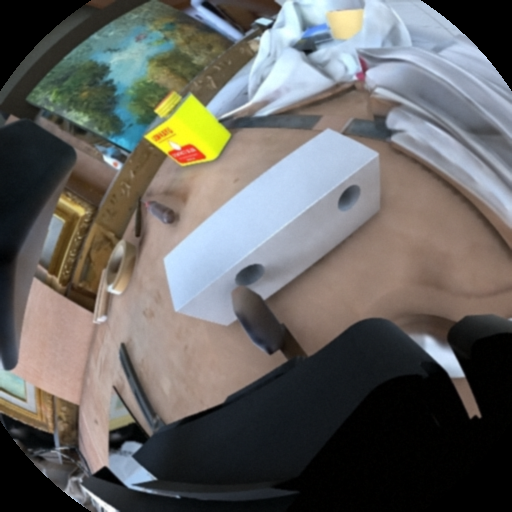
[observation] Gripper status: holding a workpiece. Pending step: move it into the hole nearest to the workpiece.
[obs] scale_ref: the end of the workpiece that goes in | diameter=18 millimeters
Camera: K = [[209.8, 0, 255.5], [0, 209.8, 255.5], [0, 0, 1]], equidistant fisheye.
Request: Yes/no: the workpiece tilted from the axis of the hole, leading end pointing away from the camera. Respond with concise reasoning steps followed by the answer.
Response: If it were straight, the workpiece would be seen about 59° from end-on
It's seen about 70° from end-on
Its rear end leans 70 - 59 = 11° away from the camera, so its leading end points toward the camera
Final answer: No
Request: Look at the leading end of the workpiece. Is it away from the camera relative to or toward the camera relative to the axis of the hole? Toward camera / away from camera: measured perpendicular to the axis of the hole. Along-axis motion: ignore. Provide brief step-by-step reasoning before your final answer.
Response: Leading end at x=237, y=290, hole at x=250, y=275
Gap along the axis ≈ 3.4 mm
Pushed straight in, it lands at x=235, y=285
Its miss has a component of 2.3 px away from the camera
Scale that way ≈ 0.92 px/mm
Offset = 2.3 / 0.92 = 2.5 mm
Final answer: Away
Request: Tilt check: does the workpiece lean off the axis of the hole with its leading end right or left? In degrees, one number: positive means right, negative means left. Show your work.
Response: Leading end at x=237, y=290
30 mm back along its center line: x=267, y=332
If it were straight, that would be at x=259, y=334
The difference has a component of 7.1 px right
At about 1.91 px/mm, that's 7.1 / 1.91 = 3.7 mm
Its rear end leans asin(3.7 / 30) = 7° that way, so its leading end points left
Final answer: -7
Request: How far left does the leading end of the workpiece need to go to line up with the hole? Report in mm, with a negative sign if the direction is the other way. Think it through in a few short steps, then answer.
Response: Leading end at x=237, y=290, hole at x=250, y=275
Gap along the axis ≈ 3.4 mm
Pushed straight in, it lands at x=235, y=285
Its miss has a component of 17.8 px left
Scale that way ≈ 1.72 px/mm
Offset = 17.8 / 1.72 = 10.3 mm
Final answer: -10.3
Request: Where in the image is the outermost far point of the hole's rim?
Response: x=253, y=283
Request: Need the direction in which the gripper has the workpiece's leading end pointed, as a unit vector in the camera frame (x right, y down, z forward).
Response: [-0.56, -0.72, 0.42]
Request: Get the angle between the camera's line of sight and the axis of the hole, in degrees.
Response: 57°
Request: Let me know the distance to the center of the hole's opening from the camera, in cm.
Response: 12.1 cm
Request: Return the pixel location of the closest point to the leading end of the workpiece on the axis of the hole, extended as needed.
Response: x=252, y=279
